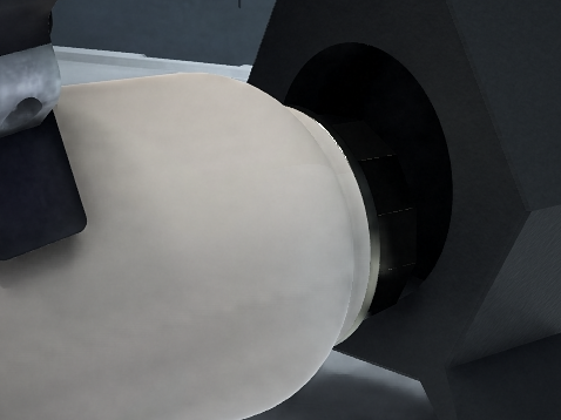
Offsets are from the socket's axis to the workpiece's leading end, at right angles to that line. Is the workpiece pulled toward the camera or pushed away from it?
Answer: pushed
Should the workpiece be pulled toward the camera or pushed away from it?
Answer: pulled
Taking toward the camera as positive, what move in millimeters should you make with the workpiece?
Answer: 4.2 mm
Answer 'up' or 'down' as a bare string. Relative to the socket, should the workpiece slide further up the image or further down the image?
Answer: up
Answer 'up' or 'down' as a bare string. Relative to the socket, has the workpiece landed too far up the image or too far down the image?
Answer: down
